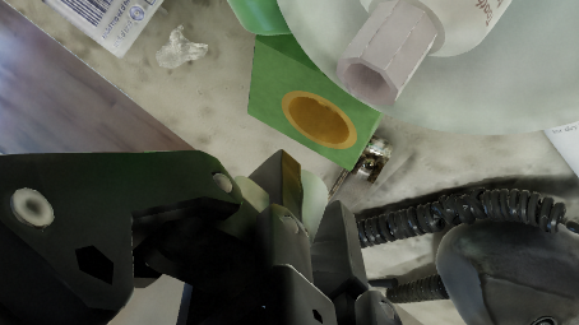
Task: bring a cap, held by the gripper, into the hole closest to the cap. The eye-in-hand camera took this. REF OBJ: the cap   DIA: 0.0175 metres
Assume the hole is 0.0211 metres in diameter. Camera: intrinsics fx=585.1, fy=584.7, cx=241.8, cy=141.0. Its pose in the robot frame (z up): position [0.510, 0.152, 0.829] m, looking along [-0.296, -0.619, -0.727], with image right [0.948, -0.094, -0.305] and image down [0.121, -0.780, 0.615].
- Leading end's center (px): (298, 191)
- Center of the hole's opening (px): (318, 120)
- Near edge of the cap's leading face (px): (309, 169)
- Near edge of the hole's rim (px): (327, 105)
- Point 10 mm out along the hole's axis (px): (302, 144)
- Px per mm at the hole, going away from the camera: 1.7
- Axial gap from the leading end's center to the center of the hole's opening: 24 mm
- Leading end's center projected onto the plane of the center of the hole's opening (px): (336, 131)

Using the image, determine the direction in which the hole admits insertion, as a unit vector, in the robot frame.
[0.29, 0.27, -0.92]

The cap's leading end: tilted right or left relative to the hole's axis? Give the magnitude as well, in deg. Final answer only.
10 degrees left

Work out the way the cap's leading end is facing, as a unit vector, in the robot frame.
[-0.07, -0.11, -0.99]

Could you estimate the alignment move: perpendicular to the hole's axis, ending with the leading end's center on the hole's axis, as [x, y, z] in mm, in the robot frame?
[-6.1, 2.1, -1.3]

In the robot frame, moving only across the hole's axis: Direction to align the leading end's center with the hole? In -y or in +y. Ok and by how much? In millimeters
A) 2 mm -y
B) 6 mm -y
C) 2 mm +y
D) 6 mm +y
C

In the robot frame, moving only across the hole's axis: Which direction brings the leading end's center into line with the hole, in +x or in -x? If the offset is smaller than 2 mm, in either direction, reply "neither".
-x

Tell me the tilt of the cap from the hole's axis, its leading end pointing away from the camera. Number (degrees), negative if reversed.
29

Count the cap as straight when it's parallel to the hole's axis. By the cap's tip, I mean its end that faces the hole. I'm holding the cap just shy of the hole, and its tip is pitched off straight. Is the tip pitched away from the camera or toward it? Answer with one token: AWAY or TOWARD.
AWAY
